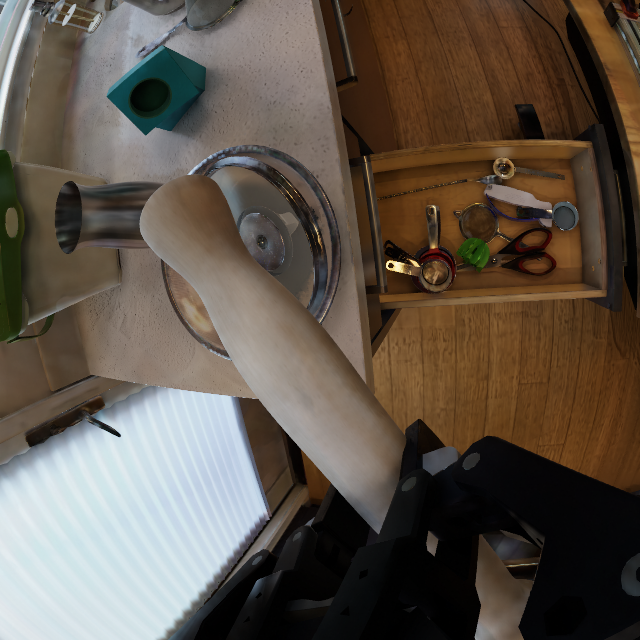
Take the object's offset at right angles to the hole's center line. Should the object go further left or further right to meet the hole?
left
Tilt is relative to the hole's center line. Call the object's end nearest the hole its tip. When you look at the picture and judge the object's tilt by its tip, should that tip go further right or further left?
The tip should go further right.
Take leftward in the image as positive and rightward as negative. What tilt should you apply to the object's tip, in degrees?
-11°
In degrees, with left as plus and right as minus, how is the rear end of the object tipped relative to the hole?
-11°
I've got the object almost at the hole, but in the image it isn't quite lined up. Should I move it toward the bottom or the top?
bottom
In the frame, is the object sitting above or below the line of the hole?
Above
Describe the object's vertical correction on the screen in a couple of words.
Move it down
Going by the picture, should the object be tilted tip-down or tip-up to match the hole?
tip-down
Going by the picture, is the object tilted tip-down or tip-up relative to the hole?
tip-up
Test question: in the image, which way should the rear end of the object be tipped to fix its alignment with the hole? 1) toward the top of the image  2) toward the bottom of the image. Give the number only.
1
